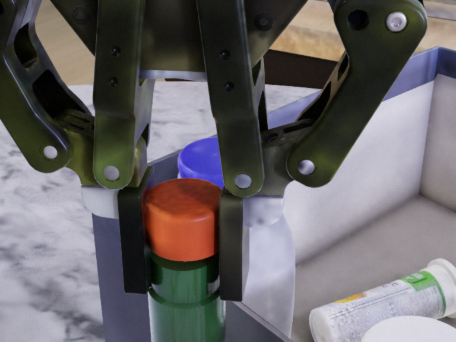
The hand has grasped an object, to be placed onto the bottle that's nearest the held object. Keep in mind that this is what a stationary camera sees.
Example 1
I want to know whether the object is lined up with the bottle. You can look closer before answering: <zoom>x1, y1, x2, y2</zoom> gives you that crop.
<zoom>120, 180, 260, 320</zoom>
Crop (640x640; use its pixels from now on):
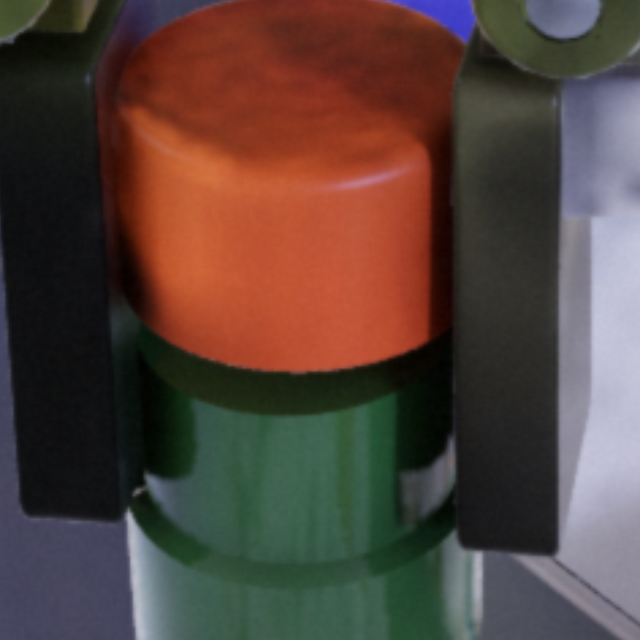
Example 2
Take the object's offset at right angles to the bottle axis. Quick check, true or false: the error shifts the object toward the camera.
True
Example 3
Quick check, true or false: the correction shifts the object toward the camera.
False
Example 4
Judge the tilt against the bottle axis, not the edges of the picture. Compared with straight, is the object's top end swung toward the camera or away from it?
The top end is swung away from the camera.
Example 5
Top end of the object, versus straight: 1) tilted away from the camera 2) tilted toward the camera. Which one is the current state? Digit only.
1
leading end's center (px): (305, 267)
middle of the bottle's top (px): (295, 316)
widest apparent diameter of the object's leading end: 371 px
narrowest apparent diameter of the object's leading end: 205 px
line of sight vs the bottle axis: 54 degrees
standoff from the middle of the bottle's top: 5 mm
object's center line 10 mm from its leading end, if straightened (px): (300, 147)
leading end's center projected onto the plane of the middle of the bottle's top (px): (308, 328)
